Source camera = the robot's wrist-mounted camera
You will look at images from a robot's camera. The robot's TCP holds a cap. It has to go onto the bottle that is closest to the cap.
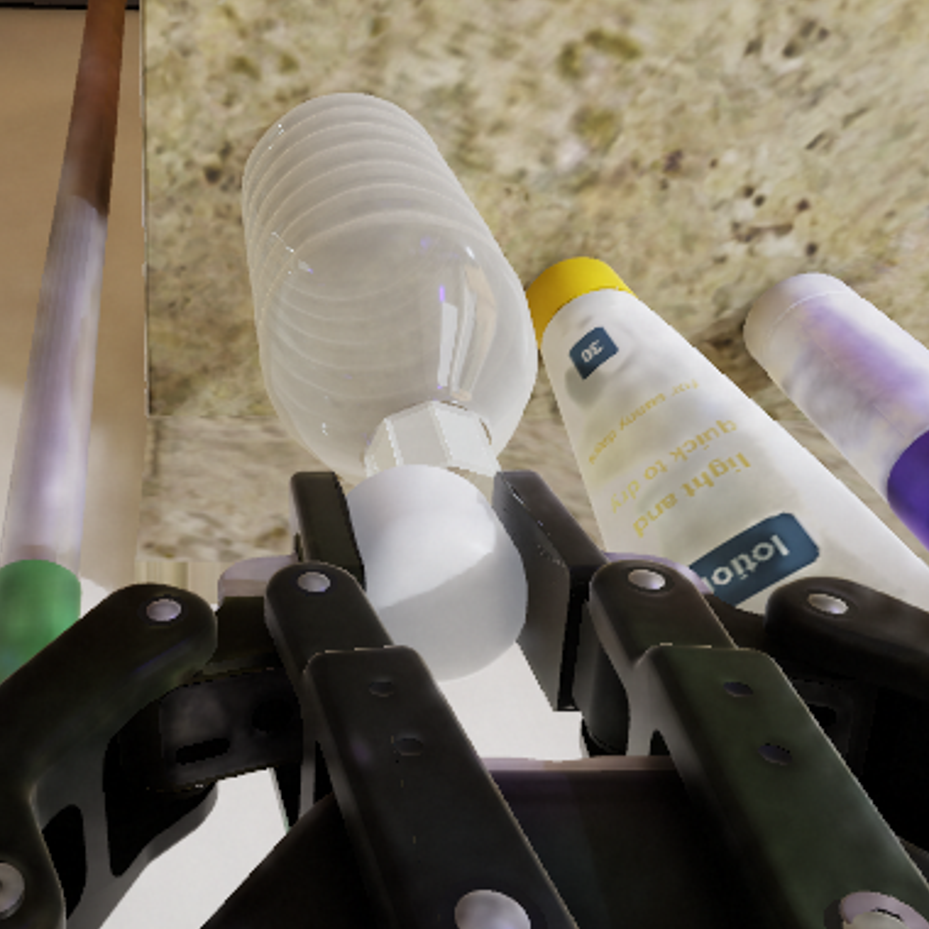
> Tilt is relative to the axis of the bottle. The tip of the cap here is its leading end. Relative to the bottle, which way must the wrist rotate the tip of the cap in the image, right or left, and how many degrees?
Right, 4 degrees

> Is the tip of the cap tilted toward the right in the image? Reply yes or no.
no

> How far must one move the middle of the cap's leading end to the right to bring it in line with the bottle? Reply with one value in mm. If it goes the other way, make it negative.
7.2

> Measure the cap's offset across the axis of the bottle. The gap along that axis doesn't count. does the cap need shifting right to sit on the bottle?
yes

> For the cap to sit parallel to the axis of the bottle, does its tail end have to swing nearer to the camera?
No

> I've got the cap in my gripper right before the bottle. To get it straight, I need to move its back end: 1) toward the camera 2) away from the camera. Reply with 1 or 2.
2

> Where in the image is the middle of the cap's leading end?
(411, 545)

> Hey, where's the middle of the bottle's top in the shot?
(448, 515)

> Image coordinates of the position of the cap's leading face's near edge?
(386, 467)

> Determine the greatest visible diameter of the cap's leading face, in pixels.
174

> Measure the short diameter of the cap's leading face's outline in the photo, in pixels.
157

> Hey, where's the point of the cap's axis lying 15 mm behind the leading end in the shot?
(430, 586)

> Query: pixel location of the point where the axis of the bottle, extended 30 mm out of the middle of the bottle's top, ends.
(492, 645)

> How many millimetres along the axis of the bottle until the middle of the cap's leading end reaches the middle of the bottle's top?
5.6 mm

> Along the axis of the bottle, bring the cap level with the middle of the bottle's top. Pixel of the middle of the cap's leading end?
(406, 523)

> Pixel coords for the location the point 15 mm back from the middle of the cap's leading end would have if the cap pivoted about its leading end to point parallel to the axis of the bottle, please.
(429, 609)

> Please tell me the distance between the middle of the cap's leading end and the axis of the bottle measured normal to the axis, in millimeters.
7.3
